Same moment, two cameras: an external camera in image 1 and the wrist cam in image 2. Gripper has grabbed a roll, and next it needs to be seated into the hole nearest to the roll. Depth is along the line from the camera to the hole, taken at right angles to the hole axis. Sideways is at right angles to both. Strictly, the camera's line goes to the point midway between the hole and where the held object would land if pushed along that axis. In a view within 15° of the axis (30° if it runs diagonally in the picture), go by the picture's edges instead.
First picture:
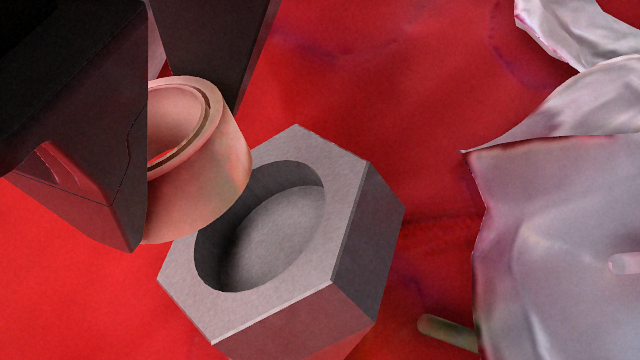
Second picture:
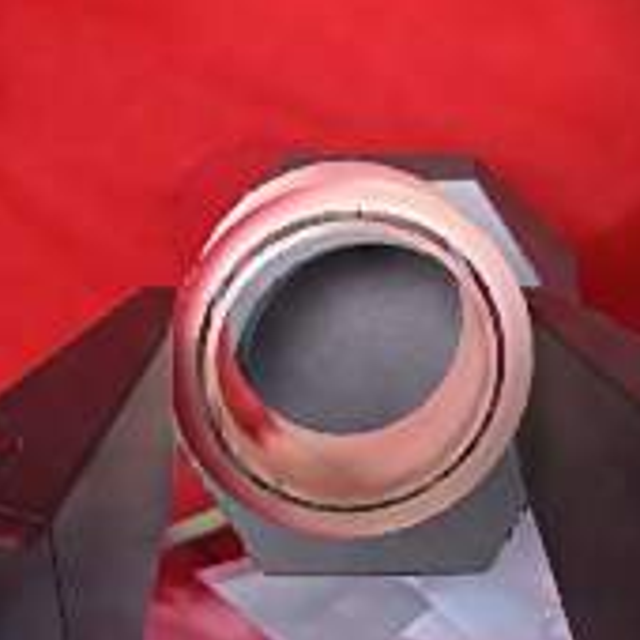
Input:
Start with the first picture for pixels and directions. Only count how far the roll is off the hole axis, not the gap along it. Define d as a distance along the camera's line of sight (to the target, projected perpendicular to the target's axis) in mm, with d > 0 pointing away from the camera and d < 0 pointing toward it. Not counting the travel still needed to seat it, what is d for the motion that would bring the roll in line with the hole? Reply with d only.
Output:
-7

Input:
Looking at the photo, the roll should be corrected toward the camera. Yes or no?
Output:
Yes

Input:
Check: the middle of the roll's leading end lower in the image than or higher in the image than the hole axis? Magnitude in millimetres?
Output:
lower, 6 mm

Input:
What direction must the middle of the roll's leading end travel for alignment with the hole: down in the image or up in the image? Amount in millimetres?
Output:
up, 6 mm

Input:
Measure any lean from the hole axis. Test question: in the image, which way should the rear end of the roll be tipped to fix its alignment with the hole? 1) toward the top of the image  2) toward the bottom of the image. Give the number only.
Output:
2

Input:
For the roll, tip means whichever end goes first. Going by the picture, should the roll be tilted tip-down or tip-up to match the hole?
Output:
tip-up

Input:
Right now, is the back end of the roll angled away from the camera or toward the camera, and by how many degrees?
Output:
Toward the camera, 6 degrees

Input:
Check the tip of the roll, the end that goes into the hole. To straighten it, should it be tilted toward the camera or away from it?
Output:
Toward the camera

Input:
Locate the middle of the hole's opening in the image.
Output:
[256, 222]

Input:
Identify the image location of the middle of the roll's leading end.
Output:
[178, 184]

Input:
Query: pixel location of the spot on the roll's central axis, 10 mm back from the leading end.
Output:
[158, 154]

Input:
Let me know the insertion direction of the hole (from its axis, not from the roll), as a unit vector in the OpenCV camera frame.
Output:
[0.51, 0.57, 0.64]

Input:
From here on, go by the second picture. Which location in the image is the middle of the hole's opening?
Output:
[369, 384]

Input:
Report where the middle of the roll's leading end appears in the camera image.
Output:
[346, 321]

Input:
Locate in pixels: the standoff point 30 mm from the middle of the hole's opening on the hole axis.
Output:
[348, 417]

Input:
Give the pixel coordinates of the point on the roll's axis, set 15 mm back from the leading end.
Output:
[352, 359]

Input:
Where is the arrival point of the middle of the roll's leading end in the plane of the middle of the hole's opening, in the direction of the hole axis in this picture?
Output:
[359, 313]

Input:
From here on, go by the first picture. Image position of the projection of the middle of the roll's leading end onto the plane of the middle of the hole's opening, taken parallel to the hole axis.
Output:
[226, 227]

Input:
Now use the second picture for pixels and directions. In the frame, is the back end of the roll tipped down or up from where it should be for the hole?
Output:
down

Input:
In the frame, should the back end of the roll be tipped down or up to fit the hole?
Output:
up

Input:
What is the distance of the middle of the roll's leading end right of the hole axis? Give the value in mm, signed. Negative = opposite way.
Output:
-1
